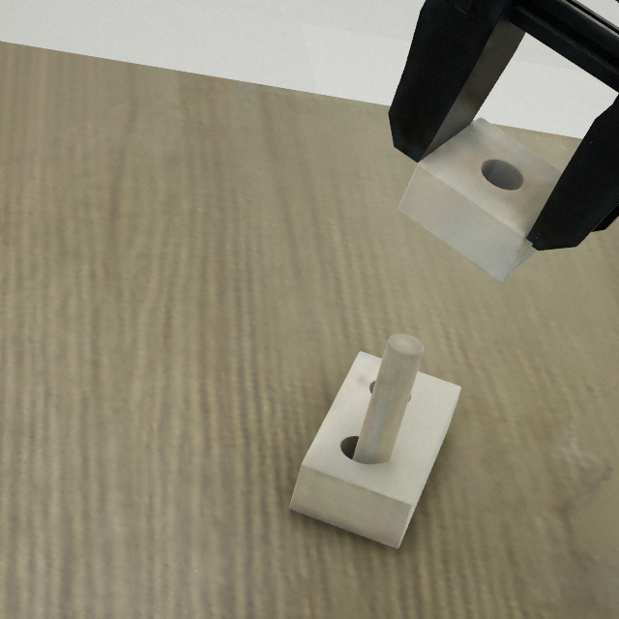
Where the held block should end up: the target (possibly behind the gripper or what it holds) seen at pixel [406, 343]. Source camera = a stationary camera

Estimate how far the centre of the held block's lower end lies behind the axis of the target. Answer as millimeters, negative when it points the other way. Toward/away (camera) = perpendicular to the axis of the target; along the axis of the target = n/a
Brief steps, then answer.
Leading end at [478, 221], target at [406, 343]
Gap along the axis ≈ 36.1 mm
Pushed straight on, it lands at [438, 347]
Its miss has a component of 5.7 px away from the viewer
Scale that way ≈ 2.11 px/mm
Offset = 5.7 / 2.11 = 2.7 mm
Answer: 2.7
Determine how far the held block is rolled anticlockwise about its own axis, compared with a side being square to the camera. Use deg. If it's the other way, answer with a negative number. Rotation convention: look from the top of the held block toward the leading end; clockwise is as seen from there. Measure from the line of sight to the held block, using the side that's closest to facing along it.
-14
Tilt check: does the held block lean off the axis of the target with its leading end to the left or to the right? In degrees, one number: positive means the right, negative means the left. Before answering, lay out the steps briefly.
Leading end at [478, 221]
10 mm back along its center line: [494, 189]
If it were straight, that would be at [490, 184]
The difference has a component of 5.2 px to the right
At about 4.34 px/mm, that's 5.2 / 4.34 = 1.2 mm
Its top leans asin(1.2 / 10) = 7° that way, so its leading end points to the left
Answer: -7
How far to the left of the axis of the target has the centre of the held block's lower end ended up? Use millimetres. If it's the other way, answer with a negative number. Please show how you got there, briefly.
Leading end at [478, 221], target at [406, 343]
Gap along the axis ≈ 36.1 mm
Pushed straight on, it lands at [438, 347]
Its miss has a component of 32.0 px to the right
Scale that way ≈ 4.11 px/mm
Offset = 32.0 / 4.11 = 7.8 mm
Answer: -7.8
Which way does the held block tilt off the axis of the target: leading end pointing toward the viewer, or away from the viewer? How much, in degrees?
away, 10°
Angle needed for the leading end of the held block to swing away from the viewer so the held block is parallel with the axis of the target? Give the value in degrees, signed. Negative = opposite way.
-10
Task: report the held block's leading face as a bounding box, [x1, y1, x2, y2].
[395, 161, 559, 284]
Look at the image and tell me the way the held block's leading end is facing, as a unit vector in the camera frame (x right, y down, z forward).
[-0.30, 0.69, 0.66]
